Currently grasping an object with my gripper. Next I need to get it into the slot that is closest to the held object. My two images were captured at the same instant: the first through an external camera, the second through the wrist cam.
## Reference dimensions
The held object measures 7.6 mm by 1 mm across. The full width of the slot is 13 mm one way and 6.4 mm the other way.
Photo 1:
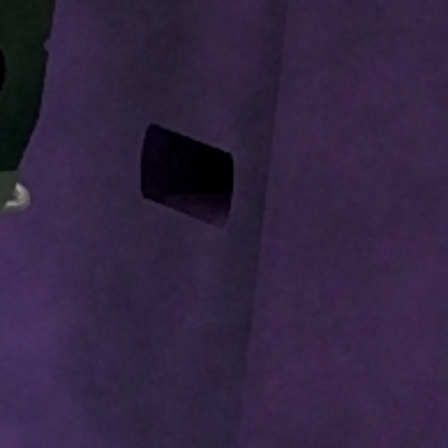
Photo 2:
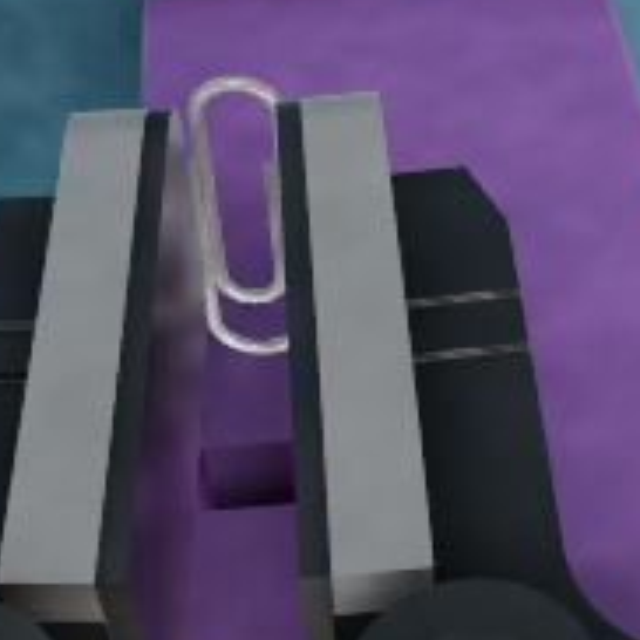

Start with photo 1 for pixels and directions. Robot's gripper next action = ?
Turn the object 8 degrees counterclockwise, as seen from its rear end. Then slide it straight in.
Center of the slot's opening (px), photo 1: (186, 175)
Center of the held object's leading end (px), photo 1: (22, 190)
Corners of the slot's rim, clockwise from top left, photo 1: (145, 120), (236, 155), (228, 231), (137, 194)
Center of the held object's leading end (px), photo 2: (261, 351)
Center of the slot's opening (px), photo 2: (270, 473)
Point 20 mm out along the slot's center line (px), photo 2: (250, 327)
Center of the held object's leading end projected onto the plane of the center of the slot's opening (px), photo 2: (277, 466)
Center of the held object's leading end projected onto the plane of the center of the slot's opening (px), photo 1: (181, 181)
